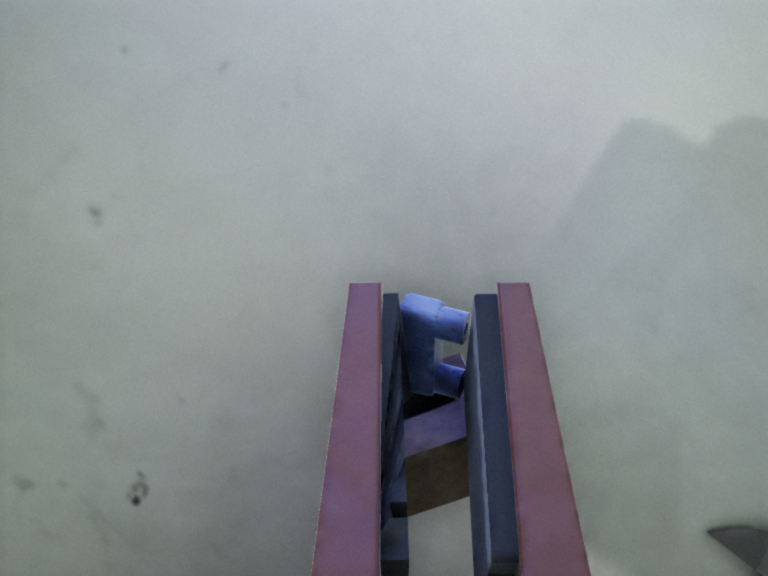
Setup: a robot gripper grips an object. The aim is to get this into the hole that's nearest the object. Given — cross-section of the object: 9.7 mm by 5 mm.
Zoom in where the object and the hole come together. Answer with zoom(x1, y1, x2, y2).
zoom(340, 250, 590, 500)
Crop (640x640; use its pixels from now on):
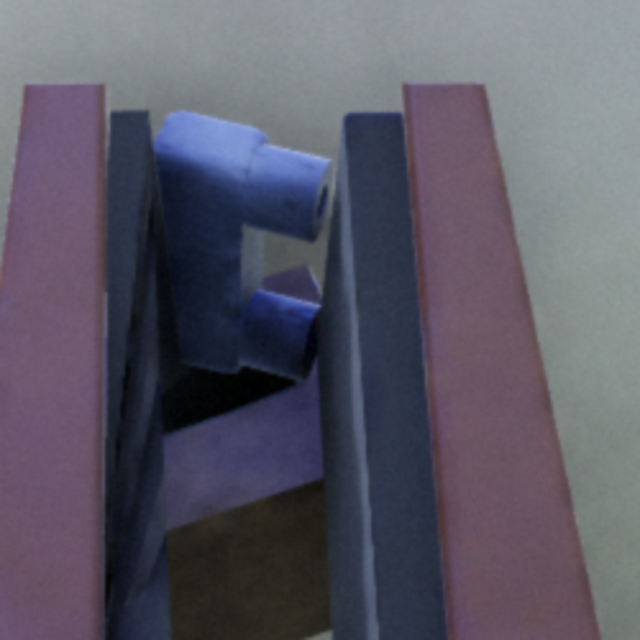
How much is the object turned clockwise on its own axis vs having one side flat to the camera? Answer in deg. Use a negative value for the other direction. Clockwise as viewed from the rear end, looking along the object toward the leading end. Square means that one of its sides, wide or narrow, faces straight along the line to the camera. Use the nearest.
16
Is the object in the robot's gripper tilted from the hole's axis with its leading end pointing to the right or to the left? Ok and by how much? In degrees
11° left
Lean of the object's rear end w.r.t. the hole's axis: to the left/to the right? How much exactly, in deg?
11° right
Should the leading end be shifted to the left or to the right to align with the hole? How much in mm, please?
1.9 mm left
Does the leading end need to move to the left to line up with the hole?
yes
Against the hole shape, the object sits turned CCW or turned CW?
CW
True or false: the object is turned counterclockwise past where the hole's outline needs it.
False
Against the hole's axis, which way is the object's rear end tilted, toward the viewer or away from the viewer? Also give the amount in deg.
6° toward
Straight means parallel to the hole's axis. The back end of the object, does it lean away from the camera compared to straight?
No
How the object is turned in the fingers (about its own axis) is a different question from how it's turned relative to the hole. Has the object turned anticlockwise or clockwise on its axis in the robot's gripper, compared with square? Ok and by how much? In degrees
19° clockwise
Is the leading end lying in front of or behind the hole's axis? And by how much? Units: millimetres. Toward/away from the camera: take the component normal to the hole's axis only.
6.6 mm in front
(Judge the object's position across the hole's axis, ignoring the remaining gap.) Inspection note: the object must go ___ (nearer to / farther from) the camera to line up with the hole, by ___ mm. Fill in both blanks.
Farther from, 6.6 mm
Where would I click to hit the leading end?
(233, 353)
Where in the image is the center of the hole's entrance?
(210, 382)
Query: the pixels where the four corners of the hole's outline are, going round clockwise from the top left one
(123, 376), (274, 325), (300, 388), (143, 441)
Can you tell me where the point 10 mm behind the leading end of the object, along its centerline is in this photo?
(236, 245)
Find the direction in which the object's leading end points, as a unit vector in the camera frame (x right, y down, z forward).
[0.02, 0.70, 0.71]
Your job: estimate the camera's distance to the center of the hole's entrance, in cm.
14.8 cm
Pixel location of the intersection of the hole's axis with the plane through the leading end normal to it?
(181, 287)
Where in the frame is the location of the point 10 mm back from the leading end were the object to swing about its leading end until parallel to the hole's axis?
(200, 240)
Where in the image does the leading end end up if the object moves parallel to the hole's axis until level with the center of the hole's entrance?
(261, 449)
